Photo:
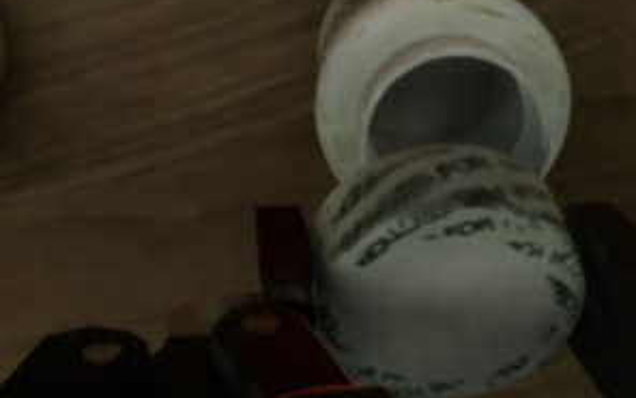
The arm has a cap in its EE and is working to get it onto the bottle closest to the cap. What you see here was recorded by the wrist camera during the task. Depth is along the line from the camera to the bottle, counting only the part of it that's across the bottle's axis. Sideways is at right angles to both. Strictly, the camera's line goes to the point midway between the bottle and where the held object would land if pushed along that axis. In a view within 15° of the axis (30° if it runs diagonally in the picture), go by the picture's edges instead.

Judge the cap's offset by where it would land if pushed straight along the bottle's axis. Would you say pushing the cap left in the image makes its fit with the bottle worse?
Yes
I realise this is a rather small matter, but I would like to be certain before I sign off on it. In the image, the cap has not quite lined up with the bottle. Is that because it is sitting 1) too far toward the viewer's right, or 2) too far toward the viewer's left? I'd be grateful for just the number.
2
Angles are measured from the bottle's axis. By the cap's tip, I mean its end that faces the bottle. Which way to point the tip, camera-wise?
Away from the camera.
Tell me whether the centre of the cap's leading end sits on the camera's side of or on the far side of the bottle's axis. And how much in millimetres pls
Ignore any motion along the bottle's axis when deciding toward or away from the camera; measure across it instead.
far side, 9.9 mm
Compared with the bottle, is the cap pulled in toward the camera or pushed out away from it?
Pushed out
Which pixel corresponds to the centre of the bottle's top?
(453, 142)
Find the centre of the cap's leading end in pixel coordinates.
(430, 238)
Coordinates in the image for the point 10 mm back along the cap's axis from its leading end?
(441, 281)
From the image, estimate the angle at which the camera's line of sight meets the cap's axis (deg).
42°
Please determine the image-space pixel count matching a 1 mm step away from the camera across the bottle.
5.8
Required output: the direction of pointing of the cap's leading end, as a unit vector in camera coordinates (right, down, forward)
[0.00, -0.63, 0.78]
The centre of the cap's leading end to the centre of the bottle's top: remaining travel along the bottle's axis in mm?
13.0 mm
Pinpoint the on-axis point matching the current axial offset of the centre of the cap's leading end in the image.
(462, 165)
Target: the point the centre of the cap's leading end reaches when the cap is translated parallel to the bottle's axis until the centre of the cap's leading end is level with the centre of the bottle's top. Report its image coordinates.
(423, 210)
